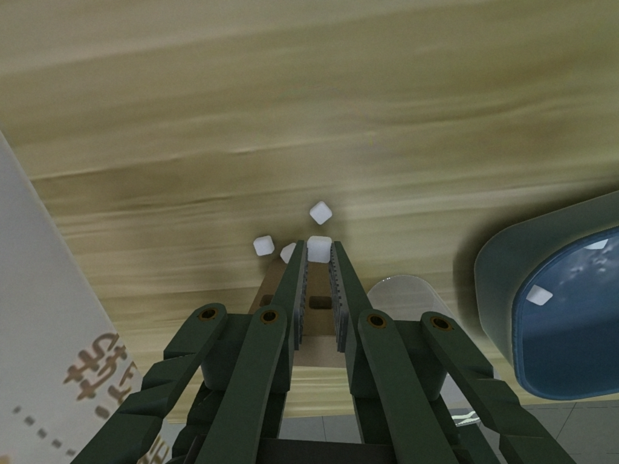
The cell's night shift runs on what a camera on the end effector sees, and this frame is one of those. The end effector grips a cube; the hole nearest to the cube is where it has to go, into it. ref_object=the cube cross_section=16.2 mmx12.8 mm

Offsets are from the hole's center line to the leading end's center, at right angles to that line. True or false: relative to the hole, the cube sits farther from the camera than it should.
True
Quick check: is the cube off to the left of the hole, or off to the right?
It's off to the left.
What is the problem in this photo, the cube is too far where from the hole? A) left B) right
A
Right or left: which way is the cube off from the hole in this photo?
It's off to the left.
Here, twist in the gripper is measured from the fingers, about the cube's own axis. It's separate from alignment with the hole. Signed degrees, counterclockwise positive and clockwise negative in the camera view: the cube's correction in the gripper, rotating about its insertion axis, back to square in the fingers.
9°
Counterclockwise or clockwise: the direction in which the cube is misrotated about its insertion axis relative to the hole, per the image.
clockwise
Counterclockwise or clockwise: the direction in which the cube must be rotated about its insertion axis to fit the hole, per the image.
counterclockwise
